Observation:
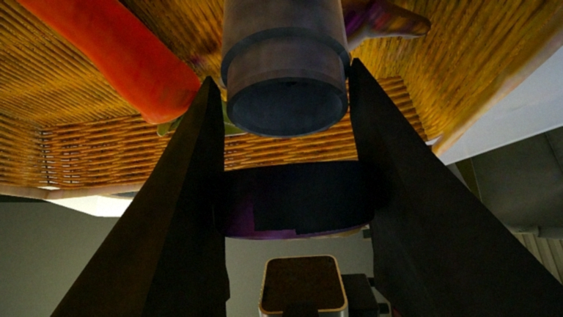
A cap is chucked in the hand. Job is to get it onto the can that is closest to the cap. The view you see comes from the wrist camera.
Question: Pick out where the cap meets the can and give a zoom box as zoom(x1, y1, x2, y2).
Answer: zoom(150, 0, 410, 260)
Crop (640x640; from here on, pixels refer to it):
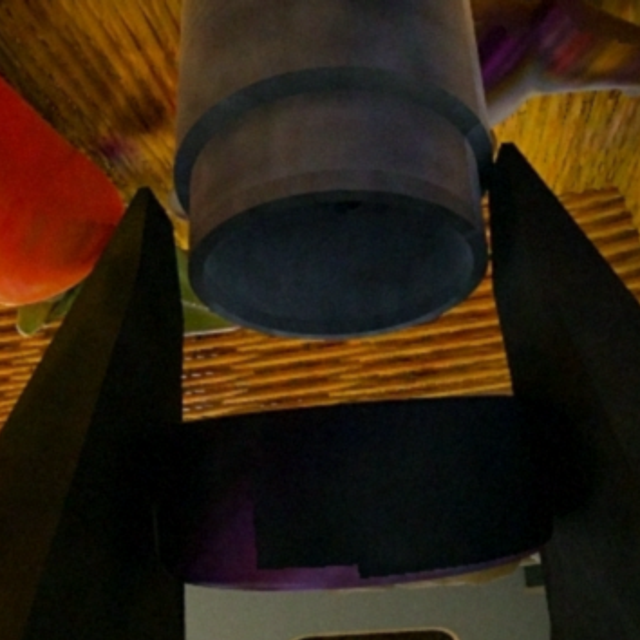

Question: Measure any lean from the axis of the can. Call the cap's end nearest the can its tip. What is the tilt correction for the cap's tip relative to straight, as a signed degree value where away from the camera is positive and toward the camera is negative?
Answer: +13°

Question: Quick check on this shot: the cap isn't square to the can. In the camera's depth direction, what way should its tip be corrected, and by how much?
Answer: Away from the camera, 13°

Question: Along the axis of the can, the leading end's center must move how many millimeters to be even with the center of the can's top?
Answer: 18.2 mm

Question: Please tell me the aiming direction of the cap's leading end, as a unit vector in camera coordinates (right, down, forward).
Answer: [-0.08, -0.99, 0.10]

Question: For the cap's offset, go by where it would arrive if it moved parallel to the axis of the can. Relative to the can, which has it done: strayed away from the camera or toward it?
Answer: away

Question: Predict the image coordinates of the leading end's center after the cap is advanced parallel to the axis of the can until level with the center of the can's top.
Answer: (336, 293)

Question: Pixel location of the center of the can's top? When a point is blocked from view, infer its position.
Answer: (338, 281)

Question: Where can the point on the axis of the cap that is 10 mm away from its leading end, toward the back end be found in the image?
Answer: (349, 494)

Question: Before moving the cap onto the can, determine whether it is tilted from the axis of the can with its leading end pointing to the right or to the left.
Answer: Left

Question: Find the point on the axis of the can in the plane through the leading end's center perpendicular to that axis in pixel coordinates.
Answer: (344, 409)

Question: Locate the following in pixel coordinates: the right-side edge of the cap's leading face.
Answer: (531, 402)

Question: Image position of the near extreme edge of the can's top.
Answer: (333, 188)
